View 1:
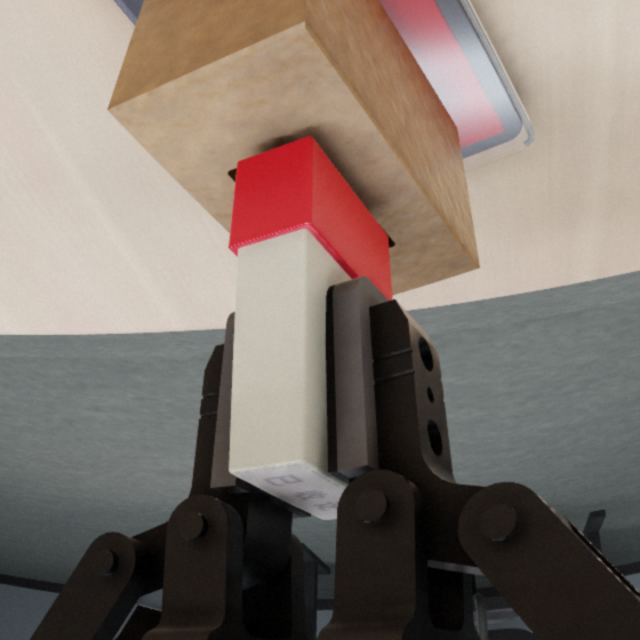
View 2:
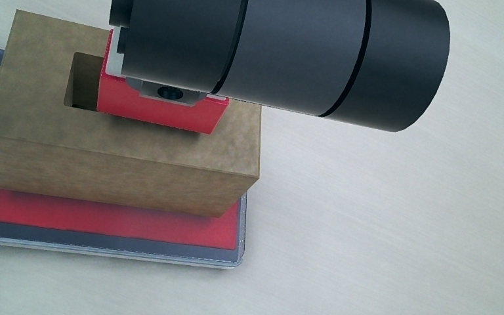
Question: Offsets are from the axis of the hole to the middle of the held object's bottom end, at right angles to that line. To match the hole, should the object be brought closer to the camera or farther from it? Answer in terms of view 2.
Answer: Farther

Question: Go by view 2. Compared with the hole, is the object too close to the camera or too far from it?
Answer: Too close

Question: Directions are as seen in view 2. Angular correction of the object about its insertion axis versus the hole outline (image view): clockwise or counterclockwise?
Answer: counterclockwise

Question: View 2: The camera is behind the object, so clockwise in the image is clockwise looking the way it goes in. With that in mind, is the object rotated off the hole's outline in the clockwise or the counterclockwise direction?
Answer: It's rotated off in the clockwise direction.

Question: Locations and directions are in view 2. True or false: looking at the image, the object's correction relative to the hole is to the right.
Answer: False
